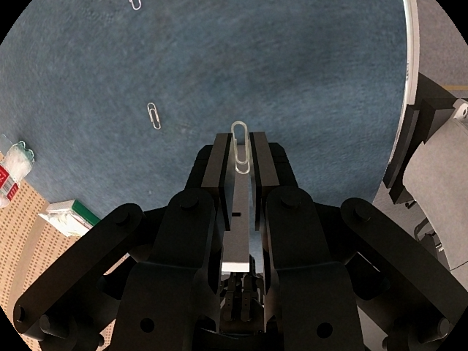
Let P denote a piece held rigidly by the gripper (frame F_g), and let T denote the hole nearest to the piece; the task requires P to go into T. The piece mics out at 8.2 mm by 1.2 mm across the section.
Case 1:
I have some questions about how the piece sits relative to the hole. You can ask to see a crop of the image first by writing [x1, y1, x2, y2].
[200, 100, 340, 240]
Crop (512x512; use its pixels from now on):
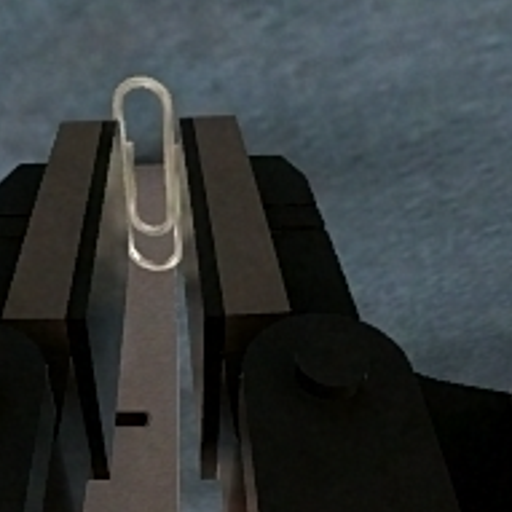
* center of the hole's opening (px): (119, 419)
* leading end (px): (155, 268)
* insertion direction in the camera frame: [0.07, 0.68, 0.73]
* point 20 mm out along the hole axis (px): (111, 355)
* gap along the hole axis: 39.5 mm
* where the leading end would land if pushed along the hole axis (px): (161, 415)
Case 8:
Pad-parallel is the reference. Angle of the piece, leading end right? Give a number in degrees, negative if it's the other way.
0
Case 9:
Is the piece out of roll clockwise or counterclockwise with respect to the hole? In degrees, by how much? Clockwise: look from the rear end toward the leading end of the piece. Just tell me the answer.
10 deg clockwise
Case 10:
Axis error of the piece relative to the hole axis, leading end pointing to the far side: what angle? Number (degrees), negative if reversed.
-8
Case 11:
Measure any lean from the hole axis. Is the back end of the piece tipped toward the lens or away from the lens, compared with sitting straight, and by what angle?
Away from the lens, 8°
